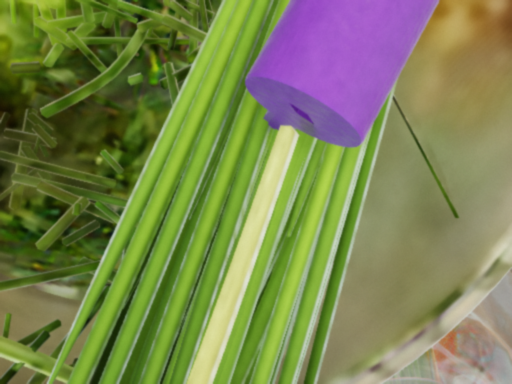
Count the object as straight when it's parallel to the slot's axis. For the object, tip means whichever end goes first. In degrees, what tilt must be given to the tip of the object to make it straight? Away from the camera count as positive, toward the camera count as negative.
-2°
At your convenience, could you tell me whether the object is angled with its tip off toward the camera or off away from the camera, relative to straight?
Away
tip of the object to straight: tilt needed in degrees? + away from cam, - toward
-2°
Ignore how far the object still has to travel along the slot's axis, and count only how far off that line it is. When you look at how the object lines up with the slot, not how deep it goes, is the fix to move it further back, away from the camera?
Yes
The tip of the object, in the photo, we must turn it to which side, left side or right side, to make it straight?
right
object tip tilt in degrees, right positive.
-8
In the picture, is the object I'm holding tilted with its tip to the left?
Yes
